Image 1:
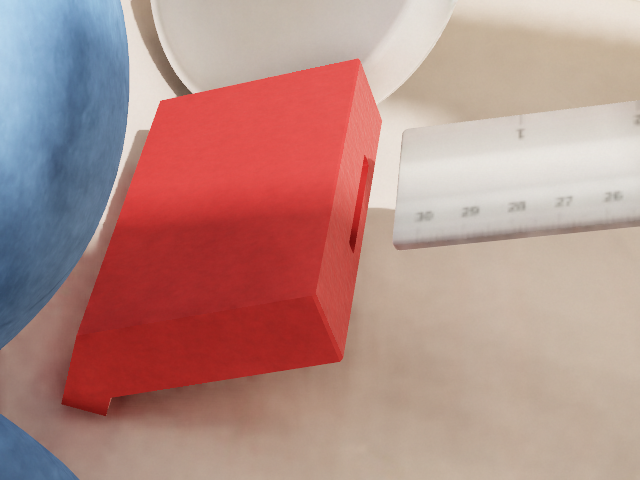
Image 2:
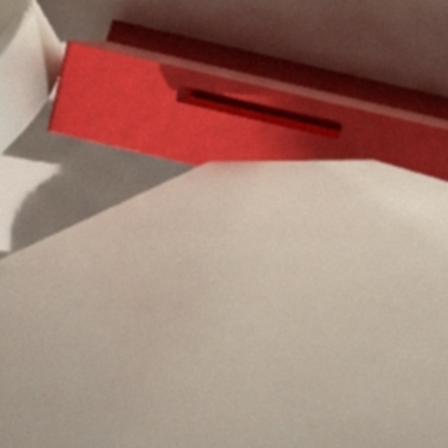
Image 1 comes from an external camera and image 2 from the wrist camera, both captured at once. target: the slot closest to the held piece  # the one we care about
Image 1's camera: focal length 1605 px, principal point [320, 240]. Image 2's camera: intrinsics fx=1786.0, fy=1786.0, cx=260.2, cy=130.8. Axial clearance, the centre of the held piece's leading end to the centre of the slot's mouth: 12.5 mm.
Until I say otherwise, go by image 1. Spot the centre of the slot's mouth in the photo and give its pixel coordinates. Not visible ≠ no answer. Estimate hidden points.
[359, 202]

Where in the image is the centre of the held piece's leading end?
[397, 188]

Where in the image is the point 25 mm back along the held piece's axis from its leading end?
[510, 176]

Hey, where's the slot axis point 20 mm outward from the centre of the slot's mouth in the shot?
[443, 186]

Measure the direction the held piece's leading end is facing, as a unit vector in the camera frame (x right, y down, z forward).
[-0.95, 0.10, 0.29]

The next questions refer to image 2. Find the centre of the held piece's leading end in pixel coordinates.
[291, 167]

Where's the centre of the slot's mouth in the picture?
[258, 112]

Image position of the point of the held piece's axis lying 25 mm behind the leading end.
[292, 170]

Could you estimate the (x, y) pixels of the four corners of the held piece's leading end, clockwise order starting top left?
[205, 161], [376, 159], [377, 173], [206, 175]

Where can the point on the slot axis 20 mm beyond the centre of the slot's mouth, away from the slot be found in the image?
[252, 116]

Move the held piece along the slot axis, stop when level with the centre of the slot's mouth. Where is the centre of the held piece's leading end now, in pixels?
[294, 163]

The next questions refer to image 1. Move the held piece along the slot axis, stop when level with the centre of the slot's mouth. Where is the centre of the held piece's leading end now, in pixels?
[343, 199]

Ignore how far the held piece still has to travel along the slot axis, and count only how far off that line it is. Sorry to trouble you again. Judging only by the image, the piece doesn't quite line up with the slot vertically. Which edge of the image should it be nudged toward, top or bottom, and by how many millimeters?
Bottom, 1.4 mm

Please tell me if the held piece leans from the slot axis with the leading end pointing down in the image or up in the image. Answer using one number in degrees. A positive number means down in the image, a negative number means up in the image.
-4

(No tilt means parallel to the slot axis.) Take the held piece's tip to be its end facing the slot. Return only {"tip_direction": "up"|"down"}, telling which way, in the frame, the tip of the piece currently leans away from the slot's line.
{"tip_direction": "up"}

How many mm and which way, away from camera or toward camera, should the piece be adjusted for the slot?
12.3 mm away from the camera.

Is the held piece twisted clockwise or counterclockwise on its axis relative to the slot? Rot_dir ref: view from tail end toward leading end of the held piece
counterclockwise
